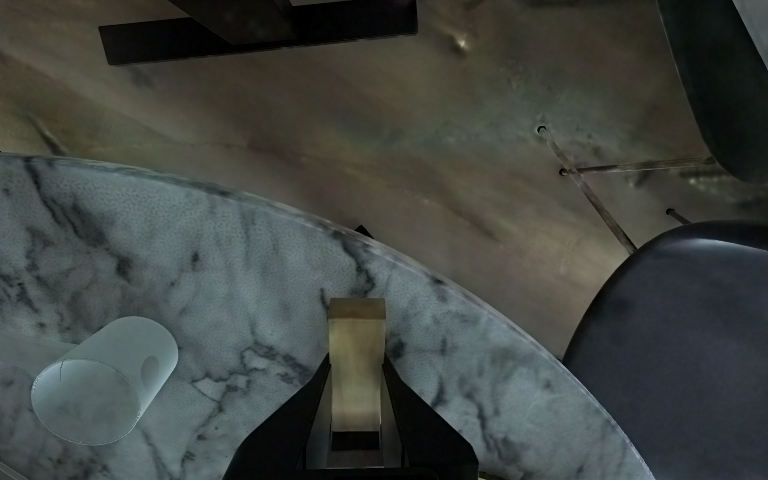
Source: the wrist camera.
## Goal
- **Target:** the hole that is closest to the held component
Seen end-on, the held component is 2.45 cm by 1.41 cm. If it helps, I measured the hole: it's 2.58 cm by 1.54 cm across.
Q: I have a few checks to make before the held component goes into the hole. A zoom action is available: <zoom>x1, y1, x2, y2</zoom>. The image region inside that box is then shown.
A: <zoom>250, 240, 480, 470</zoom>
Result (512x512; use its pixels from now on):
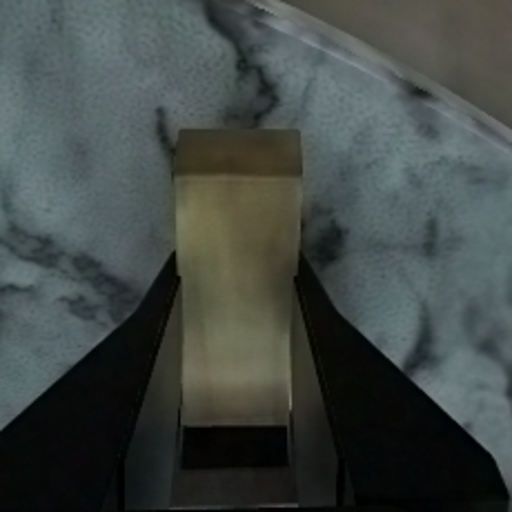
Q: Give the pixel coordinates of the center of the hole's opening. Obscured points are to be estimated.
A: [235, 433]
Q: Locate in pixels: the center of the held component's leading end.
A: [237, 400]
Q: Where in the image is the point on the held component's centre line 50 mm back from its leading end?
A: [238, 246]
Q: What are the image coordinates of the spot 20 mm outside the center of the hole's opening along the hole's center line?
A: [234, 392]
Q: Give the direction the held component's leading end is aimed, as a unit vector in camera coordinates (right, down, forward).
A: [-0.04, 0.87, 0.50]
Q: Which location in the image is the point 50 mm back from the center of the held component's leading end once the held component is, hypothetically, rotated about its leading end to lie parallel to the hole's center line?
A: [236, 279]
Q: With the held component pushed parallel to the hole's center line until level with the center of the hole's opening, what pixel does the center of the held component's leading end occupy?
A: [237, 408]
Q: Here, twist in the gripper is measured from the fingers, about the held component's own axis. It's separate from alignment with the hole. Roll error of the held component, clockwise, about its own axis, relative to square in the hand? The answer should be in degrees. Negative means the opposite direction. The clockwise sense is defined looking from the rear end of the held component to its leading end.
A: 1
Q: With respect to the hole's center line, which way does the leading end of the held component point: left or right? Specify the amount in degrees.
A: left, 1°
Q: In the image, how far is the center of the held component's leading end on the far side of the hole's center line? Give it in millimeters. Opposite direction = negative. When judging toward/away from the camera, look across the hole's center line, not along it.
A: 5.8
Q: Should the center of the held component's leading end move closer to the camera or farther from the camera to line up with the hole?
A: closer
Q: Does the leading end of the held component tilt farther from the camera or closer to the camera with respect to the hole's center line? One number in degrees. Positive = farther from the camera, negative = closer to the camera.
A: -10
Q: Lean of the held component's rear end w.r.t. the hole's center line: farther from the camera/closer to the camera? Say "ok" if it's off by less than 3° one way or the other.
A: farther
